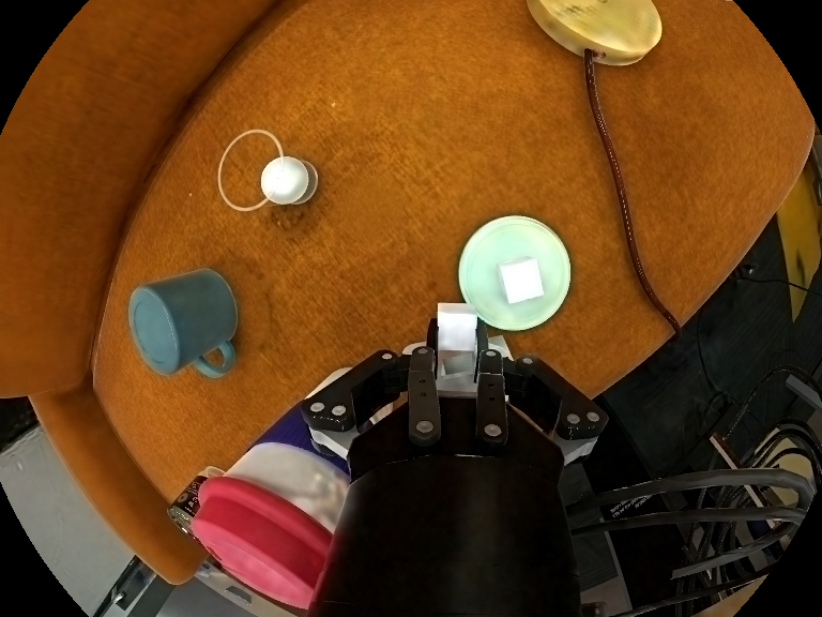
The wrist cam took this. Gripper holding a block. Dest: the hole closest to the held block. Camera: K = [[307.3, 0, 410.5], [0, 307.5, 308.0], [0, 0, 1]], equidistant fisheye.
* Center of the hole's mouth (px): (459, 363)
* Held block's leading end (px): (454, 343)
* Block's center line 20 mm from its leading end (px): (456, 314)
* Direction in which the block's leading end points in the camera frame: [-0.01, 0.95, 0.30]
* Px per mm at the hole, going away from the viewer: 0.6
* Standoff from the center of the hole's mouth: 0.016 m
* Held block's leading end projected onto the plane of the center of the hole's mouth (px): (459, 363)

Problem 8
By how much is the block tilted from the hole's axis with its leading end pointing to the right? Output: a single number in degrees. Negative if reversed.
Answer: -15

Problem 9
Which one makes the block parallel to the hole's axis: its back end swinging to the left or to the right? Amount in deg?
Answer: Left, 15°

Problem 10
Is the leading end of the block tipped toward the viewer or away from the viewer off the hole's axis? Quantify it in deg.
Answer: Away, 2°
